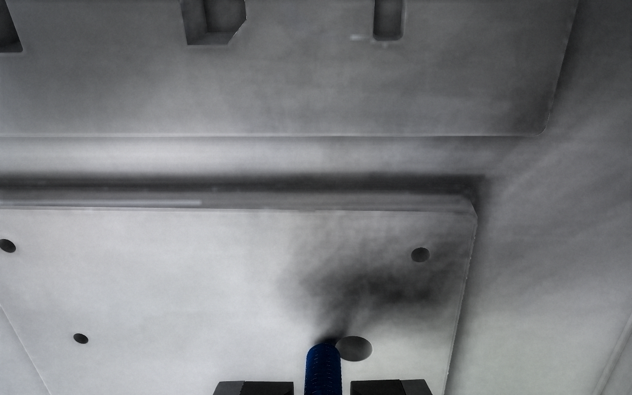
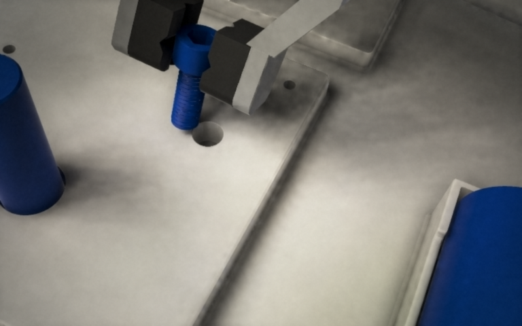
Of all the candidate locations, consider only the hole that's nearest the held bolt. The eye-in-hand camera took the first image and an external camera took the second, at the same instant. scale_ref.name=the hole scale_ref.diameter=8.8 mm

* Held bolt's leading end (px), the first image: (323, 356)
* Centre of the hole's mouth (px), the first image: (353, 349)
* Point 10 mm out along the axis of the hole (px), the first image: (353, 386)
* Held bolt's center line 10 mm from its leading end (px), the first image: (323, 385)
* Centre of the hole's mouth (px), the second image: (207, 133)
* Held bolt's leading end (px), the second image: (184, 121)
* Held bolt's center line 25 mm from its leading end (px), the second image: (199, 47)
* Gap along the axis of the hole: 2 mm
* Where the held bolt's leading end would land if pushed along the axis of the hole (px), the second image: (184, 125)
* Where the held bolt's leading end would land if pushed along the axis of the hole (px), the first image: (323, 349)
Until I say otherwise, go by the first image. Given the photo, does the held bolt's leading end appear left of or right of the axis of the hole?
Left
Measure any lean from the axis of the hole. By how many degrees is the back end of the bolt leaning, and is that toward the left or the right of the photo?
3°, toward the right.
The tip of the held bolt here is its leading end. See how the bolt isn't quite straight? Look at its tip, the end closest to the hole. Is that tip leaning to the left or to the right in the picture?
Left
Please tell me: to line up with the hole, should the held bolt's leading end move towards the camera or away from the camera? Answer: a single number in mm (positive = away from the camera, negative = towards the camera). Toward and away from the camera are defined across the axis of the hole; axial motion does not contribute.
-1
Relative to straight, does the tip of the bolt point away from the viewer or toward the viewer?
away
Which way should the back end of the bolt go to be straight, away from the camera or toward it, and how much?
Away from the camera, 15 degrees.
